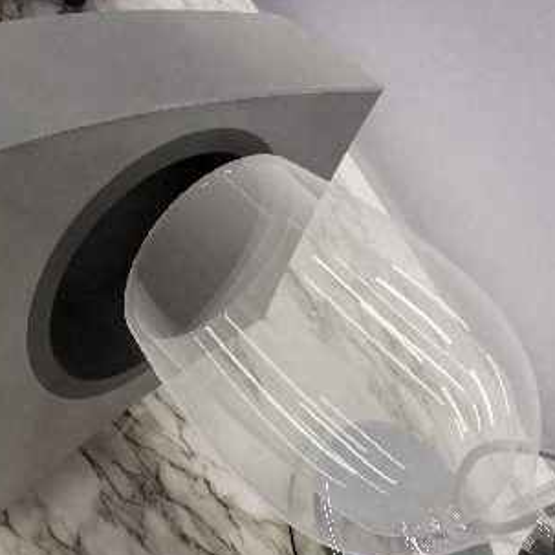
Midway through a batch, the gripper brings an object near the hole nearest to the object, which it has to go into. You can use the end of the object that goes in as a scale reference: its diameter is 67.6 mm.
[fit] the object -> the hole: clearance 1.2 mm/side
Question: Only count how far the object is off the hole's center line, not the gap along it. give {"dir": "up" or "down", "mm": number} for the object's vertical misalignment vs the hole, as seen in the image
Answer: {"dir": "up", "mm": 13}
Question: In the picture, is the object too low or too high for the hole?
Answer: It's too high in the picture.
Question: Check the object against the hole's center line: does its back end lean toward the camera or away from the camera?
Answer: toward
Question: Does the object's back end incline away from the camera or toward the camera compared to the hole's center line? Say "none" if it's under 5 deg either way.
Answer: none
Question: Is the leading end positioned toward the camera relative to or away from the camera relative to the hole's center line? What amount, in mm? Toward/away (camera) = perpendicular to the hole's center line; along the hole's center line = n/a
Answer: away, 3 mm
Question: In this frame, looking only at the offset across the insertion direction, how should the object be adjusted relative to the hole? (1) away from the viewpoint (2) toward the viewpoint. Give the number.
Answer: 2
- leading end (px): (216, 253)
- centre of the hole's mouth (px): (162, 273)
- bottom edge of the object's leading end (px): (141, 341)
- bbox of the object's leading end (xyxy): [122, 152, 300, 344]
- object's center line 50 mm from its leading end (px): (354, 380)
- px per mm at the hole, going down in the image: 4.0
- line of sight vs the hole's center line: 60 deg
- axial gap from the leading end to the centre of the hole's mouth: 7 mm
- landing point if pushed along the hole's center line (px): (200, 238)
